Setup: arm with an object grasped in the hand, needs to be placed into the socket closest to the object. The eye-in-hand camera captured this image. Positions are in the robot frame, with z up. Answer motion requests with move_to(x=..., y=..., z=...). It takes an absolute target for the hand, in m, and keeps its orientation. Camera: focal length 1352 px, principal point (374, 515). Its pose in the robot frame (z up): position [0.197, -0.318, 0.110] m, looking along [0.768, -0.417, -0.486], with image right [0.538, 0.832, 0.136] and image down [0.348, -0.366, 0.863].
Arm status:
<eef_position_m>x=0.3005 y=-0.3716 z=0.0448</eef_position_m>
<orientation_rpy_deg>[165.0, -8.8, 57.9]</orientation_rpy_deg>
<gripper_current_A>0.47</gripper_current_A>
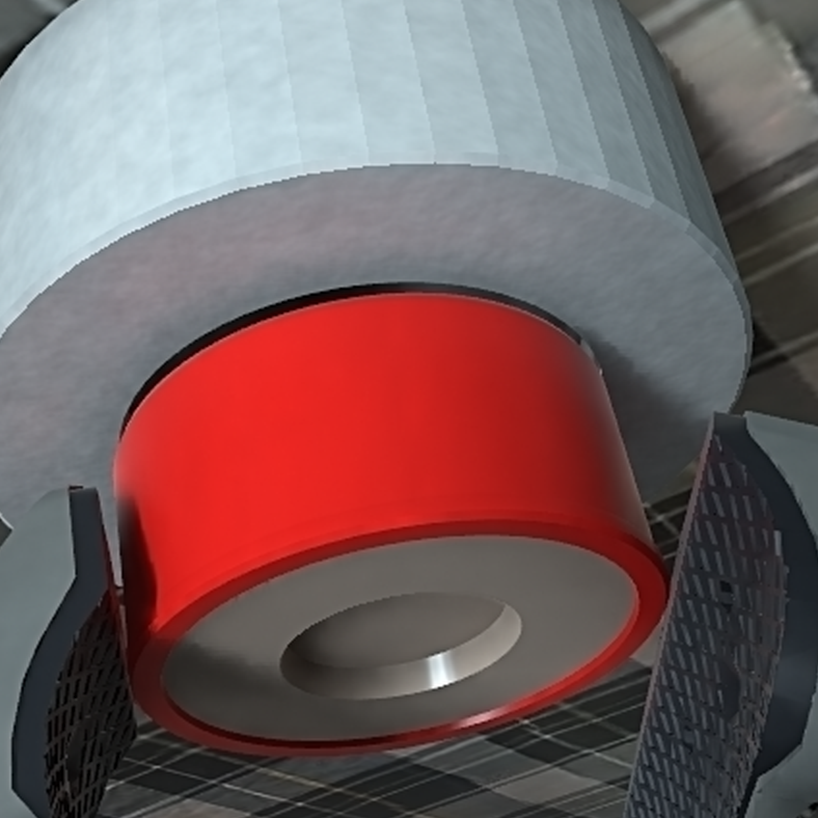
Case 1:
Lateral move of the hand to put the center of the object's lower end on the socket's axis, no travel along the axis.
move_to(x=0.3041, y=-0.3731, z=0.0448)

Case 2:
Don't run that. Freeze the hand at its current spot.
move_to(x=0.3005, y=-0.3716, z=0.0448)
